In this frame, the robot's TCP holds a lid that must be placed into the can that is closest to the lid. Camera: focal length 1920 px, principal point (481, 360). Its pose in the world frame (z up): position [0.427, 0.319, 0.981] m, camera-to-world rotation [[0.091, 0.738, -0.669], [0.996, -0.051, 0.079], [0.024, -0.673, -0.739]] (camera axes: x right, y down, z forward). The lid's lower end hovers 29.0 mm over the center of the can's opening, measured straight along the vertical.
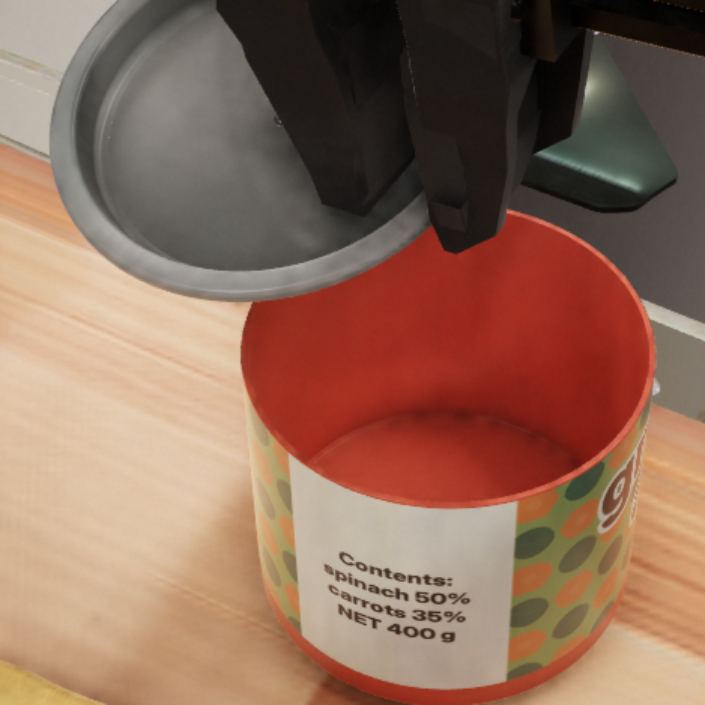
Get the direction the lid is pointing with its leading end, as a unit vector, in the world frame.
[-0.20, 0.19, -0.96]
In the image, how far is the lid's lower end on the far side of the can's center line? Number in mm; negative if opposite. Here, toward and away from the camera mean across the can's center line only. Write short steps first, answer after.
Leading end at (280, 126), can at (448, 343)
Gap along the axis ≈ 29.0 mm
Pushed straight in, it lands at (290, 266)
Its miss has a component of 81.6 px to the far side
Scale that way ≈ 4.62 px/mm
Offset = 81.6 / 4.62 = 17.7 mm
Answer: 17.7
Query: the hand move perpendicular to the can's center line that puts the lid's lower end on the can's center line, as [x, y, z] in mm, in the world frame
[18.4, 23.8, 0.0]
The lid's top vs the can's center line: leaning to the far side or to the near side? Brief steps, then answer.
Leading end at (280, 126)
10 mm back along its center line: (263, 85)
If it were straight, that would be at (276, 73)
The difference has a component of 9.4 px to the near side
At about 4.48 px/mm, that's 9.4 / 4.48 = 2.1 mm
Its top leans asin(2.1 / 10) = 12° that way, so its leading end points to the far side
Answer: near side
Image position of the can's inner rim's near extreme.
(459, 502)
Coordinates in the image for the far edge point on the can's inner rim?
(439, 205)
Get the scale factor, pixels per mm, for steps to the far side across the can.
4.8
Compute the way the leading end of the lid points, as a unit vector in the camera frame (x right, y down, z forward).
[0.15, 0.49, 0.86]
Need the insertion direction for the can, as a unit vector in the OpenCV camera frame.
[-0.02, 0.67, 0.74]
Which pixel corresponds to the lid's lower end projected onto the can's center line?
(451, 204)
